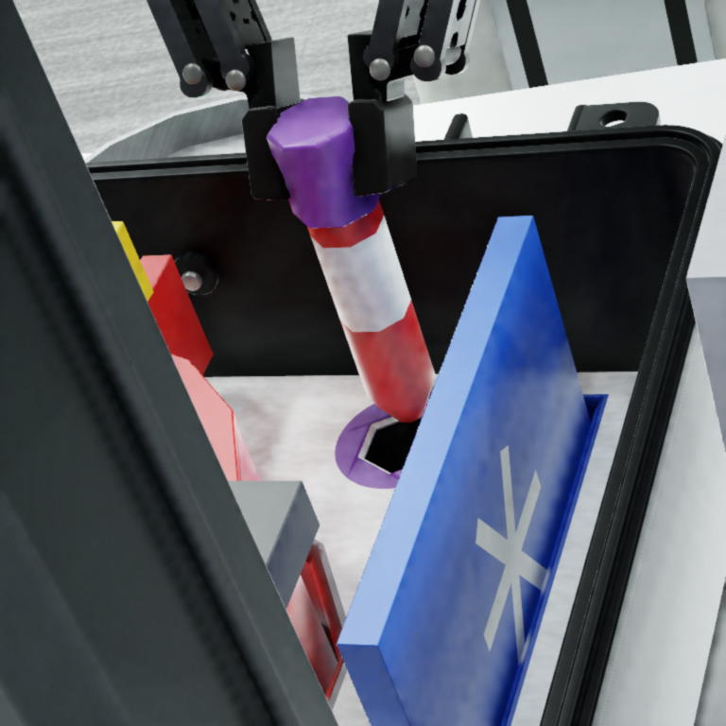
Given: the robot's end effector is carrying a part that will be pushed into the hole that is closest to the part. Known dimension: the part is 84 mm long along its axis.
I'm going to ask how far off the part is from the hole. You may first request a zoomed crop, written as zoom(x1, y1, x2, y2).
zoom(260, 210, 580, 530)
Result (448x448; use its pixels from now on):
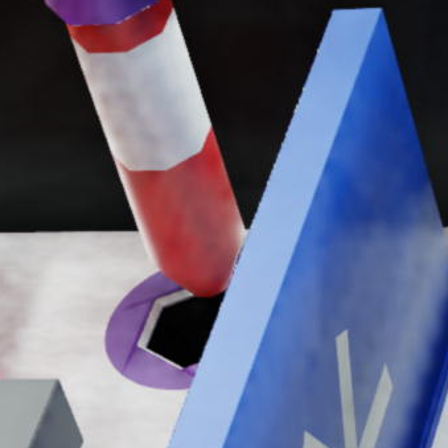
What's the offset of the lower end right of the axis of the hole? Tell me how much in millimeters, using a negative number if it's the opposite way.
4
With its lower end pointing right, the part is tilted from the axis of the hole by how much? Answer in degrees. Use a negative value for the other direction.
-1
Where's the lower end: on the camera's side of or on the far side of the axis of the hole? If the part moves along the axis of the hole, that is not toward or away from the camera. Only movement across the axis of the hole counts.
Far side
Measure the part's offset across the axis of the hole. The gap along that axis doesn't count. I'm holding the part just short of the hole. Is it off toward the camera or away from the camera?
It's off away from the camera.
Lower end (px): (210, 284)
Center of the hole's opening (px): (199, 320)
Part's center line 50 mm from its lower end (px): (132, 51)
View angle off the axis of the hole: 50 deg
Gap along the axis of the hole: 3 mm
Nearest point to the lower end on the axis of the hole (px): (194, 307)
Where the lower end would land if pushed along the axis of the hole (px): (214, 297)
